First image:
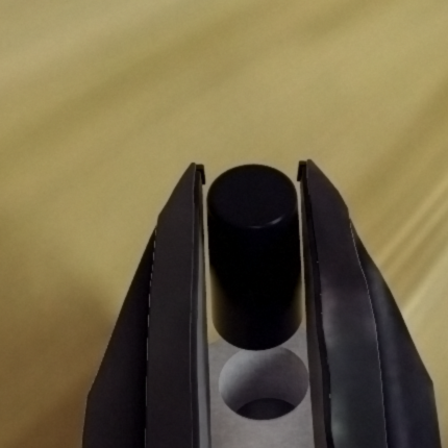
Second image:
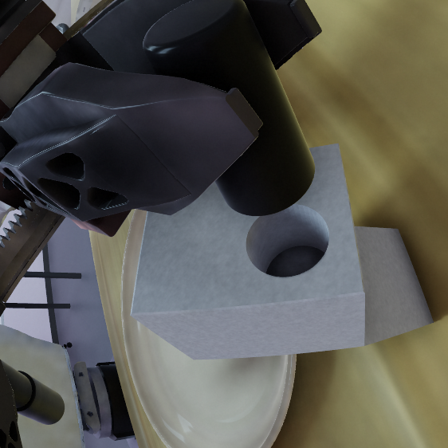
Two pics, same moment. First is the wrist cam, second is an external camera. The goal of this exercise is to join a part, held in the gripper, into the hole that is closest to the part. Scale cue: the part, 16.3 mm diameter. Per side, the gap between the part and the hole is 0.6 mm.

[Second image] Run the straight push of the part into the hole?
No. Swing the part's rear end 5° to the right and 4° nearer to the camera, pivoting on its leading end. Then slide it straight in.
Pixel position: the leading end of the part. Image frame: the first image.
(257, 311)
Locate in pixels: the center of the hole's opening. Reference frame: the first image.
(263, 380)
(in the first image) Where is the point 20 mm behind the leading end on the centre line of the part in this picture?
(254, 238)
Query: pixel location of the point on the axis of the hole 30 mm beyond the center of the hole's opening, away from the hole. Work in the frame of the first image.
(257, 272)
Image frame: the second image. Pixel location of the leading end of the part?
(267, 177)
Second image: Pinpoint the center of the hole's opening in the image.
(286, 238)
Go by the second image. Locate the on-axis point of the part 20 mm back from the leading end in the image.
(222, 82)
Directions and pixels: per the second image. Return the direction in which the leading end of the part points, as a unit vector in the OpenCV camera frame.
[0.34, 0.61, 0.72]
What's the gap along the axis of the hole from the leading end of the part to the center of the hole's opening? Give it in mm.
19.8 mm
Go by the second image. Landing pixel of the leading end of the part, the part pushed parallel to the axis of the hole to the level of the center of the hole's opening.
(288, 237)
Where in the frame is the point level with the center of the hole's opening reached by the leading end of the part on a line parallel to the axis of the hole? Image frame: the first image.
(262, 379)
